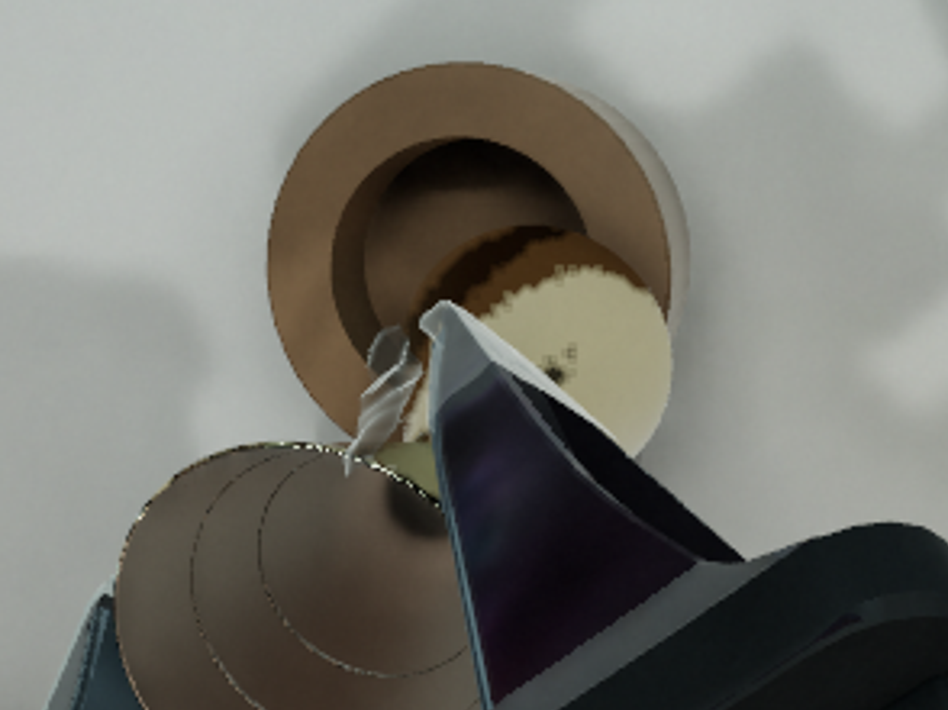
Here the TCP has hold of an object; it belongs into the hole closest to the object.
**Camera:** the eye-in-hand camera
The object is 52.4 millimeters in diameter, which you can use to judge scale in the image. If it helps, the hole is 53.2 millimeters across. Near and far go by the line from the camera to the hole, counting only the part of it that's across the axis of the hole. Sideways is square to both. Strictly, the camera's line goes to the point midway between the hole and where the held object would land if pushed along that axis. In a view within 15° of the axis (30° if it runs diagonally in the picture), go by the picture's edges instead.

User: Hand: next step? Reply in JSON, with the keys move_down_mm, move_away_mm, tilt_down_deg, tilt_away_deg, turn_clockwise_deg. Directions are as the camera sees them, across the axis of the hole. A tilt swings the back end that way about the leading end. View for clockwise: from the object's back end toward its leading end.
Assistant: {"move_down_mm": -21.5, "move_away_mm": 5.9, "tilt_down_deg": -4, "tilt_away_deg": 0, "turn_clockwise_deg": 0}

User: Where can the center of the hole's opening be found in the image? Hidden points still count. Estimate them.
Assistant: [458, 274]

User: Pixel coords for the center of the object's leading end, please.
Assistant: [534, 362]

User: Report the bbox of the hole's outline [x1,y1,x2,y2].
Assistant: [330, 136, 595, 409]

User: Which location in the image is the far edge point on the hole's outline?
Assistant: [347, 336]

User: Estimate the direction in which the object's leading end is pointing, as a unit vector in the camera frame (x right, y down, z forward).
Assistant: [0.31, -0.30, 0.90]

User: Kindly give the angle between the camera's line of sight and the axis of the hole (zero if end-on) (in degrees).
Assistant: 17°

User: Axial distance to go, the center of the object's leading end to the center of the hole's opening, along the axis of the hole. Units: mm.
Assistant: 2.9 mm

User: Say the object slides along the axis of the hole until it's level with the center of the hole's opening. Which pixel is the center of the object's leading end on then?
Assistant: [537, 359]

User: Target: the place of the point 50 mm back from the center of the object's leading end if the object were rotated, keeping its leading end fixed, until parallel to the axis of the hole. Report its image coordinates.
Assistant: [462, 416]
